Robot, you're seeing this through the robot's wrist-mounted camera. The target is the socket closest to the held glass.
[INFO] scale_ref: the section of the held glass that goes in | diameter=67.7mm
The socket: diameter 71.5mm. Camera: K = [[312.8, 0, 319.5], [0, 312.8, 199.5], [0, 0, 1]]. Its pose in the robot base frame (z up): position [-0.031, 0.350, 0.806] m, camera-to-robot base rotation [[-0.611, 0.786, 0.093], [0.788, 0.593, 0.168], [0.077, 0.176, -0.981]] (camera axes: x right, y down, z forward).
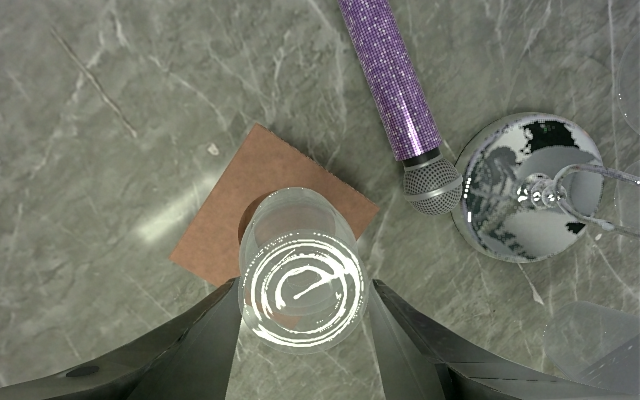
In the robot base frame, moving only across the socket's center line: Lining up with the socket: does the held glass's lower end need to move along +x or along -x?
+x

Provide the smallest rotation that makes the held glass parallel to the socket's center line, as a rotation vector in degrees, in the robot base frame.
[0, 3, 0]

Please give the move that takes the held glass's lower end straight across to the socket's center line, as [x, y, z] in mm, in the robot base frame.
[8.4, -4.1, 0.0]

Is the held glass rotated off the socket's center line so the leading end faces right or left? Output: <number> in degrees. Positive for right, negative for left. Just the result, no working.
-2

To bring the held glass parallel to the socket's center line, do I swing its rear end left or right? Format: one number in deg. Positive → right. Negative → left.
-2

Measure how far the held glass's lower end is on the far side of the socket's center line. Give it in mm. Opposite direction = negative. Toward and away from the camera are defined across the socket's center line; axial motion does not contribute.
-4.8

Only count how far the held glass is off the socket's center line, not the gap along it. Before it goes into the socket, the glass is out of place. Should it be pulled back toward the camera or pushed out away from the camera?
Pushed out

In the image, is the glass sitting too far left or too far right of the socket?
Right

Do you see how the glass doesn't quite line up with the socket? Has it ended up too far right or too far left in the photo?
It's ended up too far right.

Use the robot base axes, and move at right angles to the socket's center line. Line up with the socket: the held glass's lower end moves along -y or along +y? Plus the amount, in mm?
-y, 4.1 mm

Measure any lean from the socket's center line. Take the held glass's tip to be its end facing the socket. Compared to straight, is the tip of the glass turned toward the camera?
No
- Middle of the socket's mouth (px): [284, 235]
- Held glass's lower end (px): [295, 230]
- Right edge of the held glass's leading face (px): [338, 232]
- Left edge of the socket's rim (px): [237, 232]
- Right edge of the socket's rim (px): [330, 237]
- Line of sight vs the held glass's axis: 14 degrees
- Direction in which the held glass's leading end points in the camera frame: [-0.11, -0.14, 0.98]
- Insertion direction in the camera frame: [-0.08, -0.18, 0.98]

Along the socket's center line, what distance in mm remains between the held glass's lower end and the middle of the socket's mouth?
Can't tell exactly at this size: roughly 0 to 14 mm. A closer look would settle it.
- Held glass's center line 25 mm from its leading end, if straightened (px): [295, 239]
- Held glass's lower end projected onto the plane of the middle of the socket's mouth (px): [295, 229]
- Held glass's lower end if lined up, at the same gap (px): [284, 235]
